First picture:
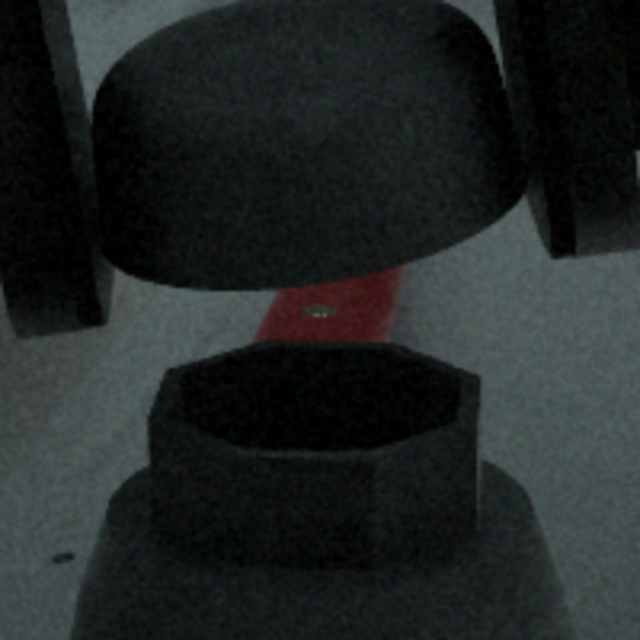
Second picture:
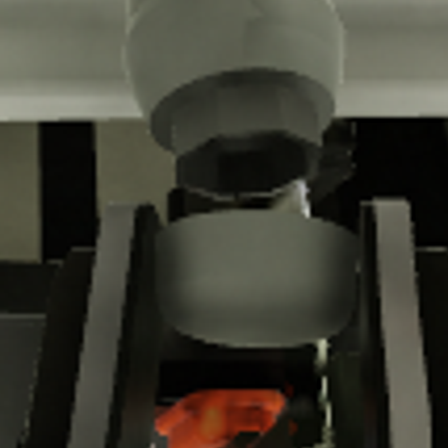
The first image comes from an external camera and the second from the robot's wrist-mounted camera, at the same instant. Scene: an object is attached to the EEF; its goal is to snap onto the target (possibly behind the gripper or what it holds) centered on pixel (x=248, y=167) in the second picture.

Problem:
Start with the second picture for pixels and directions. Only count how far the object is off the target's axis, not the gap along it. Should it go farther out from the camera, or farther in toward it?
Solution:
Farther out from the camera, 2 mm.
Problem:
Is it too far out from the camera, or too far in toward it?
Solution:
Too far in toward the camera, 2 mm.
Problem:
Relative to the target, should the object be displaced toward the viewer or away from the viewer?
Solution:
Away from the viewer
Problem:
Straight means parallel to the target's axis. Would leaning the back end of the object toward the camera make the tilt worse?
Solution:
No
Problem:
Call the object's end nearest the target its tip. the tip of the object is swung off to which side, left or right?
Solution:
right
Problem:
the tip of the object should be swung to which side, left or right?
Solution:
left
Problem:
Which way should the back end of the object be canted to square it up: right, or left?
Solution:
It should be canted right.
